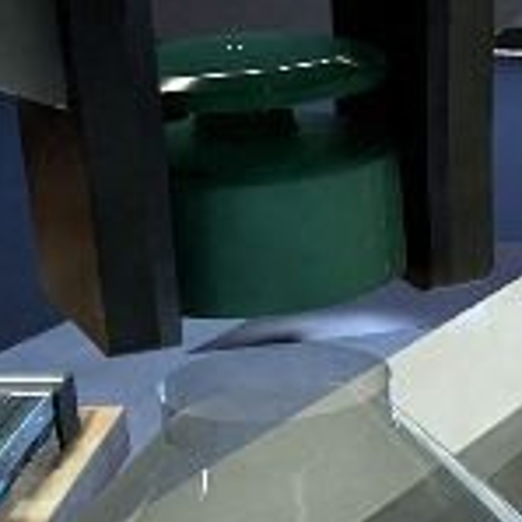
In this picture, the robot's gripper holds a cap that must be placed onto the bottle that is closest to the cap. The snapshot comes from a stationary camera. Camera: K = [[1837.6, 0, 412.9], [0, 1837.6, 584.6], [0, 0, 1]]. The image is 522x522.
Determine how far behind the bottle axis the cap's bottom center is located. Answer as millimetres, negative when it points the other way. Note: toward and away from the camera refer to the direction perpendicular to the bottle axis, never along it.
5.5

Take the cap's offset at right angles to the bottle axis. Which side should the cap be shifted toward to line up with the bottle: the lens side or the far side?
the lens side

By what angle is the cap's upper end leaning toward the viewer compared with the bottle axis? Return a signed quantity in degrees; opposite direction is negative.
1

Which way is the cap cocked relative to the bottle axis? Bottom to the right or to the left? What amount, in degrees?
0°

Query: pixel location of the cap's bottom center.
(258, 272)

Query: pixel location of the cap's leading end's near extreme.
(262, 319)

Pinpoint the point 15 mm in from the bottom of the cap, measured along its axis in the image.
(244, 122)

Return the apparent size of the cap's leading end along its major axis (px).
298

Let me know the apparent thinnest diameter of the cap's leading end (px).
86

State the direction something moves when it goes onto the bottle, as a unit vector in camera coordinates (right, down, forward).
[0.06, 0.90, 0.43]

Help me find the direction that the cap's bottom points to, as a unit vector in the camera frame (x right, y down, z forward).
[0.05, 0.89, 0.45]

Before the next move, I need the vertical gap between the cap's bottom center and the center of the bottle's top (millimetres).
13.7

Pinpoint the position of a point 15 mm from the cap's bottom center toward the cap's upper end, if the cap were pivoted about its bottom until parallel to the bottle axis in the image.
(243, 121)

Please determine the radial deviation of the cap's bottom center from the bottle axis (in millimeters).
5.5
